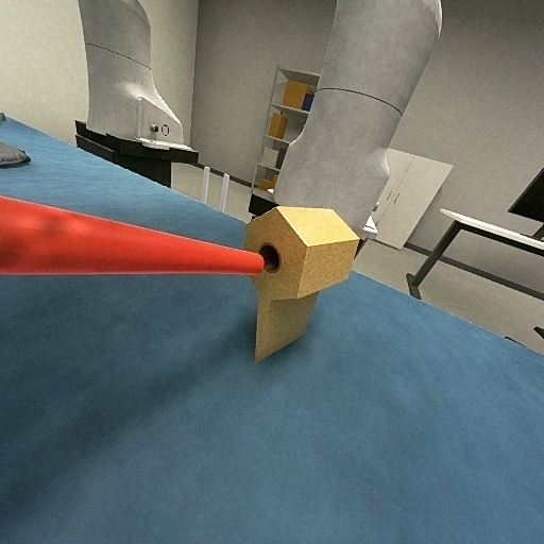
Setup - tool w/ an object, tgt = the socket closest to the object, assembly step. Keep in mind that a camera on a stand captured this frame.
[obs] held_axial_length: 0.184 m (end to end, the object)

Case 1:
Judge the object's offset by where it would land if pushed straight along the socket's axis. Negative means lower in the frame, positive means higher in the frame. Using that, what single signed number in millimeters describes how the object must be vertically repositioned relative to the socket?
+1.5 mm
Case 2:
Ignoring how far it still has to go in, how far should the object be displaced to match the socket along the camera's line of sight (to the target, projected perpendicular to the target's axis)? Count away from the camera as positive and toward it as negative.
-1.0 mm
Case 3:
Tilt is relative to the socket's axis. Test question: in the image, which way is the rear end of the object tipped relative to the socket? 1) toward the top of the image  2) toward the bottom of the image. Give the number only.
1
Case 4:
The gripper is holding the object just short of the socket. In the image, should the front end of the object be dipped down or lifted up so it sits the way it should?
up
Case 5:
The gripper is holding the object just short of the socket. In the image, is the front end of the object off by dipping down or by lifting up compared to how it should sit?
down
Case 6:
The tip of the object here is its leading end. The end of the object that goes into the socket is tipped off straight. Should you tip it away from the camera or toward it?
toward
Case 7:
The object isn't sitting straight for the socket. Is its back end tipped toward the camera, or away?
Toward
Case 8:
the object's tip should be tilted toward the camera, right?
yes
